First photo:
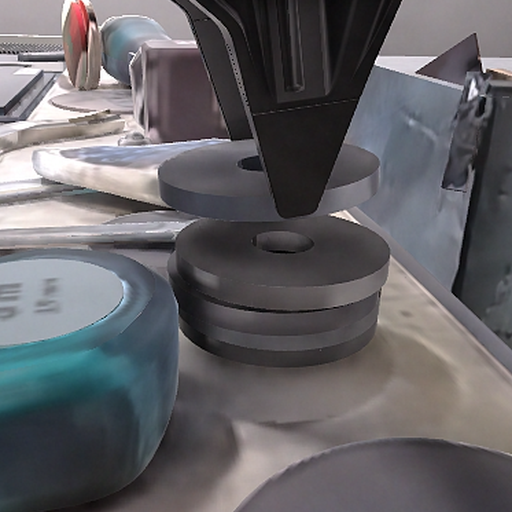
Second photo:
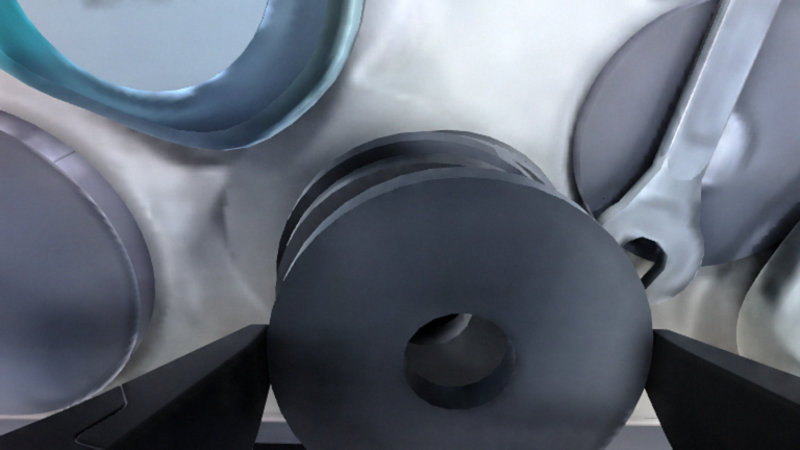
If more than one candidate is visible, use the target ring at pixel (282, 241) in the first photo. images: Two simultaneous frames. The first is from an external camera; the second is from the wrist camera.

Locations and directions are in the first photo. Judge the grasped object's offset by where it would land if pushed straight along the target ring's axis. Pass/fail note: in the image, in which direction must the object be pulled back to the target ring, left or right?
Right

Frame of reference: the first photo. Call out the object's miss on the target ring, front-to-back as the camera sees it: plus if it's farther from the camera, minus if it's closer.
+3.4 mm

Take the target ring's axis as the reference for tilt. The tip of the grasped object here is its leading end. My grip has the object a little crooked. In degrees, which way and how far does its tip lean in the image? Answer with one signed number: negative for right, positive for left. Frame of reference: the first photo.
-5°

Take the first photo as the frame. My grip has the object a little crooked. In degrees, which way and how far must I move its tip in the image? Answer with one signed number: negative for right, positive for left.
5°
